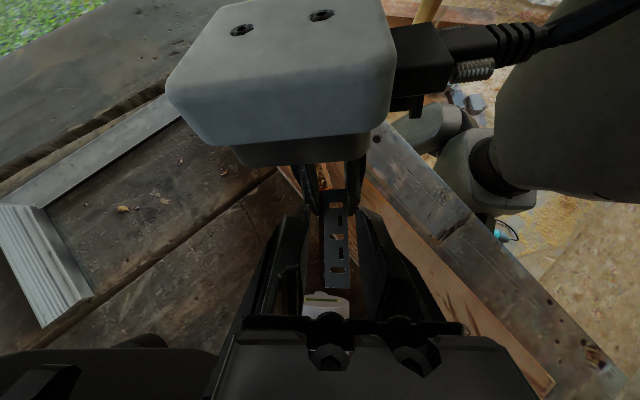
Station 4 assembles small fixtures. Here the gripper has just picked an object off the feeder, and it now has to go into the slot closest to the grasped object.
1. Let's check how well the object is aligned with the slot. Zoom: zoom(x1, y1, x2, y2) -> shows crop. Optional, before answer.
zoom(260, 150, 420, 310)
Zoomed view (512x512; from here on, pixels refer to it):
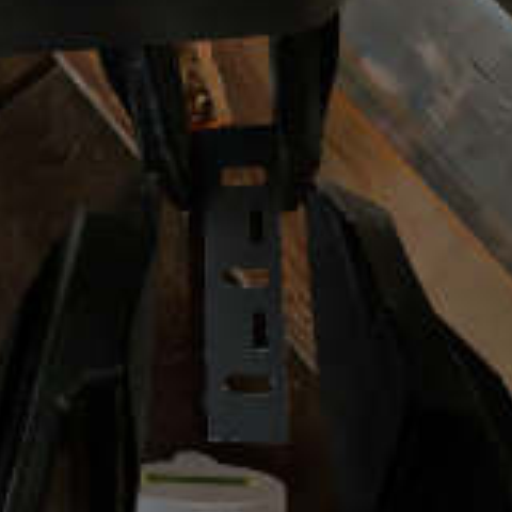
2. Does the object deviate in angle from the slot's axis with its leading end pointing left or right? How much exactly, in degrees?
3° right
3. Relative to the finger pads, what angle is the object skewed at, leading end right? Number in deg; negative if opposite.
1
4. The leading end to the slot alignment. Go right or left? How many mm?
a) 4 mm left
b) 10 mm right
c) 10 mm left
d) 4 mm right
c
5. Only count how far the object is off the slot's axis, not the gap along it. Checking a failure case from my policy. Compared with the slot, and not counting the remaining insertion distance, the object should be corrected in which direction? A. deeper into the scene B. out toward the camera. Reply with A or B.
A
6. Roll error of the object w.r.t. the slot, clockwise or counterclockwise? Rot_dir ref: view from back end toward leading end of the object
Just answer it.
clockwise
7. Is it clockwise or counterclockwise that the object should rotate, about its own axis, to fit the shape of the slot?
counterclockwise
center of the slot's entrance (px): x=198, y=479
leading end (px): x=240, y=439
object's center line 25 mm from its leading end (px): x=237, y=331
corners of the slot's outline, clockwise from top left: x=146, y=473, x=248, y=478, x=252, y=486, x=145, y=481
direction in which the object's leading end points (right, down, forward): [0.01, 0.99, -0.16]
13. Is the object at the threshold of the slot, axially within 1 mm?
no
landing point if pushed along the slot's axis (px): x=238, y=501
